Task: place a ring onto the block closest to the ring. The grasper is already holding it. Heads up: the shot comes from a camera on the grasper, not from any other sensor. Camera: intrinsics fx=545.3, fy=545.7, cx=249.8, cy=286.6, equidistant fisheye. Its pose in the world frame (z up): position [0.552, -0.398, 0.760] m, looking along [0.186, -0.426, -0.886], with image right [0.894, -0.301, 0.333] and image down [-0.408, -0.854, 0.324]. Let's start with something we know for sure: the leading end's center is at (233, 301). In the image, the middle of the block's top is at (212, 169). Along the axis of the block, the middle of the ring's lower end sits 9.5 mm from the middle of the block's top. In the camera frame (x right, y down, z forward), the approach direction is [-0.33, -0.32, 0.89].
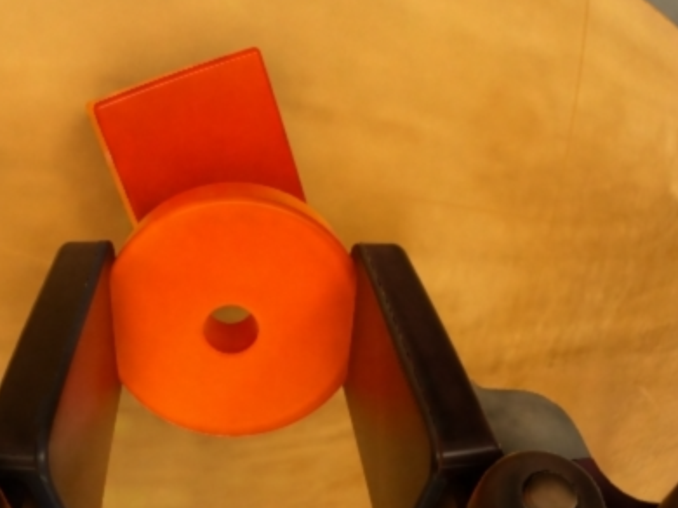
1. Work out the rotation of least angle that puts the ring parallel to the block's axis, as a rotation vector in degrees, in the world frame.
[3, 17, 0]

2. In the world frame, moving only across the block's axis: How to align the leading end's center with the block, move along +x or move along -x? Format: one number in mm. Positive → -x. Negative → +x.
-5.7

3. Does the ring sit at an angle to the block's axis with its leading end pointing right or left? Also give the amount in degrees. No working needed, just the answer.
right, 17°

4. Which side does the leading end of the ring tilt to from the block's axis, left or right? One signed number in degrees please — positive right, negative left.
17

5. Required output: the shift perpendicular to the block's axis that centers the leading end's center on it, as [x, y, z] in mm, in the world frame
[5.7, 17.8, 0.0]

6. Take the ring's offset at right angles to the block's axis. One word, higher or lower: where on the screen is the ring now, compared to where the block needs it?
lower

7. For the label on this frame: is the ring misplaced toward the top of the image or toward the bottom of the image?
Bottom

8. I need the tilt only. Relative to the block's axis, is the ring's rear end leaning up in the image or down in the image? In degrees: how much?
down, 2°

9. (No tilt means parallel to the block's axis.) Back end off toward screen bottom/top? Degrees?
Toward screen bottom, 2°

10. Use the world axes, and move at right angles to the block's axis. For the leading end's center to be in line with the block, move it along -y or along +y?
+y
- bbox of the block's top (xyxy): [90, 44, 316, 294]
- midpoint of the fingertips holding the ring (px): (232, 292)
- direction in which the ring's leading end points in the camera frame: [-0.04, -0.38, 0.92]
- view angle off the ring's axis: 24°
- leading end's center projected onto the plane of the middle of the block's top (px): (216, 281)
